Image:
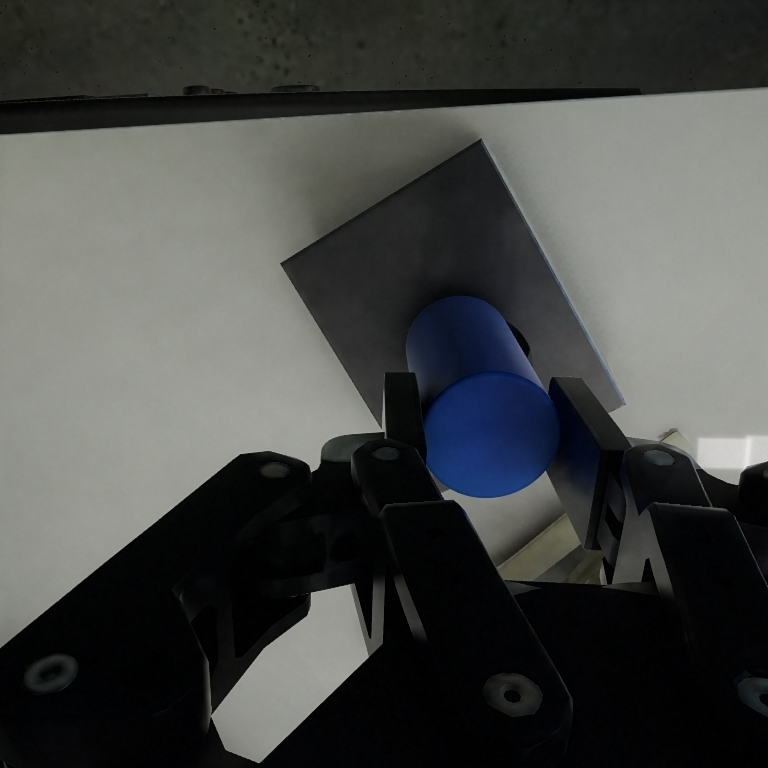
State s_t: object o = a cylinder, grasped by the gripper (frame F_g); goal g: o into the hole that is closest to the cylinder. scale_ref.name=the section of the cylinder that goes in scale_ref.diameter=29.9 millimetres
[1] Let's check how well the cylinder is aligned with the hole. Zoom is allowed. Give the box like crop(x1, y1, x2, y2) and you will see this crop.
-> crop(350, 240, 590, 480)
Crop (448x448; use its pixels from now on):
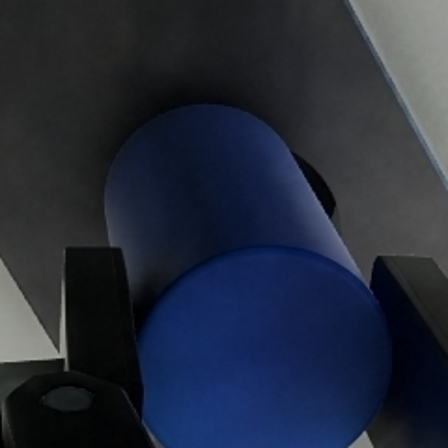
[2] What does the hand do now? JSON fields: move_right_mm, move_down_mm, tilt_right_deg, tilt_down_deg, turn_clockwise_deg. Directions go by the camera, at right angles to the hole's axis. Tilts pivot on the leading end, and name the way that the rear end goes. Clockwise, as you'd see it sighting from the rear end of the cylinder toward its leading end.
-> {"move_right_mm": 6.0, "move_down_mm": 6.5, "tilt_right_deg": -11, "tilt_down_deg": -5, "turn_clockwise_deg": 0}
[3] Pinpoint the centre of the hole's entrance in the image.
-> (241, 235)
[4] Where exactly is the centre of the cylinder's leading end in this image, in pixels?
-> (201, 198)
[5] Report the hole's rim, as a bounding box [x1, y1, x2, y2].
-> [142, 138, 341, 329]
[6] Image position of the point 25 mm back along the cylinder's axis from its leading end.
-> (222, 258)
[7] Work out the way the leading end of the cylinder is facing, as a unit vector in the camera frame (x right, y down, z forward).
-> [-0.02, -0.38, 0.93]
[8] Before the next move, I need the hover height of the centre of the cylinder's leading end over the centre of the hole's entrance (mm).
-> 3.1
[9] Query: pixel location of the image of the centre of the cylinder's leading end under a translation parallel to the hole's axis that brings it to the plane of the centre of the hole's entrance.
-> (203, 193)
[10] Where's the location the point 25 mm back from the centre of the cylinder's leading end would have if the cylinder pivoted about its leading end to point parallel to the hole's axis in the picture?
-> (188, 241)
